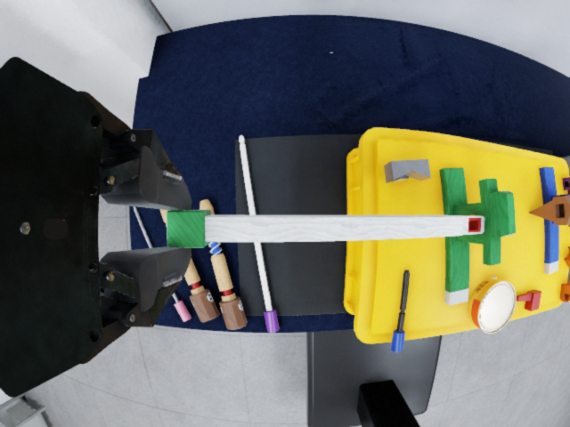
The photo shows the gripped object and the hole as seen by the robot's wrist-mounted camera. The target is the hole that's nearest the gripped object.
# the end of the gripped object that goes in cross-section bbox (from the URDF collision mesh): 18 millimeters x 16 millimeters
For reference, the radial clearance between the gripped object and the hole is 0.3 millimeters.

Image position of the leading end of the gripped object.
(480, 224)
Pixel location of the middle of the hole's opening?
(559, 210)
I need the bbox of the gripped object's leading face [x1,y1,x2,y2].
[475, 216, 485, 232]
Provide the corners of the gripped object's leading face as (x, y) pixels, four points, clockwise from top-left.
(475, 216), (485, 216), (484, 232), (475, 231)
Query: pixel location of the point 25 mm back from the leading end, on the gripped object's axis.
(464, 224)
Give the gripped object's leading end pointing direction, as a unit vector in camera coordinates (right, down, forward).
[0.99, 0.00, 0.12]
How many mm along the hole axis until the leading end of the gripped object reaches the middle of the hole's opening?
Can't tell exactly at this size: probably 136 to 179 mm. A closer look would settle it.
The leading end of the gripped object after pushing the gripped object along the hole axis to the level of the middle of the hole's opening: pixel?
(561, 211)
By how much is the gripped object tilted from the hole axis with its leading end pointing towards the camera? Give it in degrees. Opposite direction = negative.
-10
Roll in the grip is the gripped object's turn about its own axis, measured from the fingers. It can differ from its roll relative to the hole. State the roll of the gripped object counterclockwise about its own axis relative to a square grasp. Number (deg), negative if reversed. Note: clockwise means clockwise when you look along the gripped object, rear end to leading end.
-5
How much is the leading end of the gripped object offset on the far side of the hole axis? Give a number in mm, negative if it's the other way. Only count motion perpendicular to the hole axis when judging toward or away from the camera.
-2.2
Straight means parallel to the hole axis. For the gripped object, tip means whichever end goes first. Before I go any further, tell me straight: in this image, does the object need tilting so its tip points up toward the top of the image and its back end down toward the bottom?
Yes
